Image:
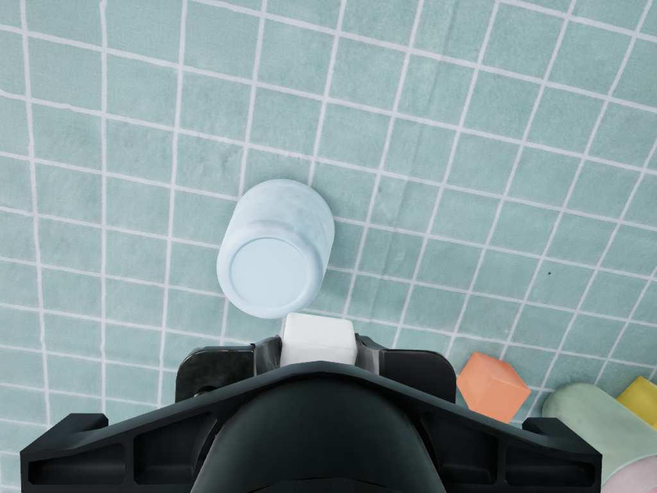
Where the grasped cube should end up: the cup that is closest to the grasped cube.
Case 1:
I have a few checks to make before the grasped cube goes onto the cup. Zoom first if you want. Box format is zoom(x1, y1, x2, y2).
zoom(210, 193, 510, 493)
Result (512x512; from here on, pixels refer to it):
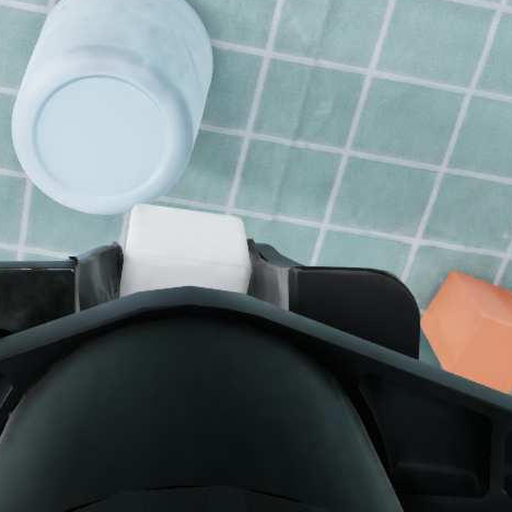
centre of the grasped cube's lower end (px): [180, 255]
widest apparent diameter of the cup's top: 175 px
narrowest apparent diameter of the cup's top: 159 px
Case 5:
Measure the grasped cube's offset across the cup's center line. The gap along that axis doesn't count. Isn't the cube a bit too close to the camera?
No
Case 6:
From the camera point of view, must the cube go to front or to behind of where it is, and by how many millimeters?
To front, 29 mm
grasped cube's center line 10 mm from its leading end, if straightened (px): [180, 275]
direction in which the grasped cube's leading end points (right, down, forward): [-0.03, -0.33, 0.94]
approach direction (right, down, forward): [-0.03, -0.32, 0.95]
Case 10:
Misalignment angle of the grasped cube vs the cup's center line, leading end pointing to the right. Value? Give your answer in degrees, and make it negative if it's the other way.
0
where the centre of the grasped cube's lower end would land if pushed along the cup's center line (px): [180, 229]
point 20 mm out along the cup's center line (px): [92, 167]
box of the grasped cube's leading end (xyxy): [119, 200, 243, 307]
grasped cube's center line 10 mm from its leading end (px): [180, 275]
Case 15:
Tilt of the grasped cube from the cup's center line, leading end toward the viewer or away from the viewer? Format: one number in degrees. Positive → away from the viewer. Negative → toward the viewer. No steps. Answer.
0
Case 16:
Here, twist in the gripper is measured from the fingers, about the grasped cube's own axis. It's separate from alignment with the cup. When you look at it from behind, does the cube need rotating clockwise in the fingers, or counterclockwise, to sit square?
counterclockwise
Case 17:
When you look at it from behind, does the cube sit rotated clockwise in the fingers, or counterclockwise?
clockwise
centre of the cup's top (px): [101, 138]
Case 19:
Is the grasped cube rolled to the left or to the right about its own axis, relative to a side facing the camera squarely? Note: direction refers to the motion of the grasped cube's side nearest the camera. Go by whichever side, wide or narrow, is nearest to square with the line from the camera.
right
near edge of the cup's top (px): [110, 55]
